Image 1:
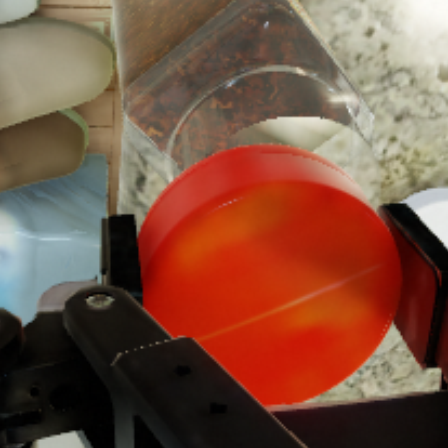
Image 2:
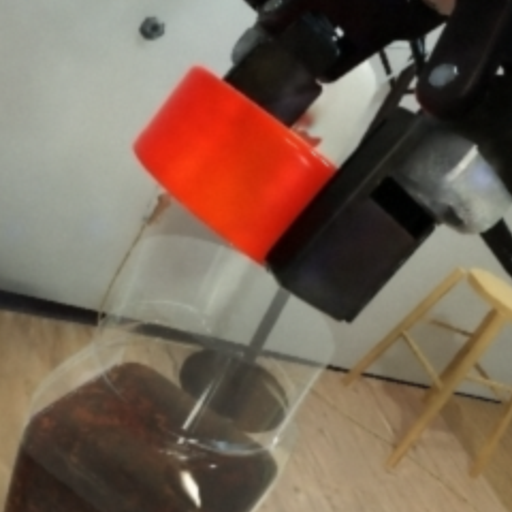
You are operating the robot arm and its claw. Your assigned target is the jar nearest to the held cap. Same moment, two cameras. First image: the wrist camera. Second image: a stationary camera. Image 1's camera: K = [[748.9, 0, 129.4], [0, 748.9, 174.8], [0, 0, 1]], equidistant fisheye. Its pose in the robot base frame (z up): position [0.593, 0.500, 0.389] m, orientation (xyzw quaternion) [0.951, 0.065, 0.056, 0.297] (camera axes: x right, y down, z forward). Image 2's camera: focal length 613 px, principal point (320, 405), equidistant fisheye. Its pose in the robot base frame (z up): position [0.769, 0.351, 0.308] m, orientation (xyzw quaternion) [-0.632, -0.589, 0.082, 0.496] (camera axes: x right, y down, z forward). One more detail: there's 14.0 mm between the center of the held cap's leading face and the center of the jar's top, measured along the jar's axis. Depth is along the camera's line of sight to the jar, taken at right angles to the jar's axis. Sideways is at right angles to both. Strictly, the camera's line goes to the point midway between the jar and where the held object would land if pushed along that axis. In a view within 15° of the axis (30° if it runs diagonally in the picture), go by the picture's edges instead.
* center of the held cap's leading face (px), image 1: (257, 257)
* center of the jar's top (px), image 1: (283, 205)
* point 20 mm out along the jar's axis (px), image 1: (303, 260)
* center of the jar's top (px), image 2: (236, 295)
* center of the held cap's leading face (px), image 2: (236, 218)
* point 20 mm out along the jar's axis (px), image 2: (277, 218)
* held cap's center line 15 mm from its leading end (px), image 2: (279, 164)
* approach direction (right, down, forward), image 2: [-0.48, 0.72, 0.49]
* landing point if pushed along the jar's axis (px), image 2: (210, 271)
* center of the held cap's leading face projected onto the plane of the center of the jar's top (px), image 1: (245, 219)
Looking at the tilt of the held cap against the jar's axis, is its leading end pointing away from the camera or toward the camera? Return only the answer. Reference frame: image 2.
toward
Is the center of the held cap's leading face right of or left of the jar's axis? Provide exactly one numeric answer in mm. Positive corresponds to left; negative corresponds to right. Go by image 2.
7.8
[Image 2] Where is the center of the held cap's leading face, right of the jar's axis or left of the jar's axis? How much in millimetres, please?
7.8 mm left
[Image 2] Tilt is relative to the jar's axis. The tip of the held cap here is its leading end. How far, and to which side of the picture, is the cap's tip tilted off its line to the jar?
10° to the left
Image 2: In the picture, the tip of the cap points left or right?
left
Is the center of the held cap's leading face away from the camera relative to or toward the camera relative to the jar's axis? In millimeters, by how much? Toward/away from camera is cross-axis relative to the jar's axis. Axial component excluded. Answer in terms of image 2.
5.6 mm away
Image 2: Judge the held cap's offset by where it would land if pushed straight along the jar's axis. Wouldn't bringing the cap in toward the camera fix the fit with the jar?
Yes
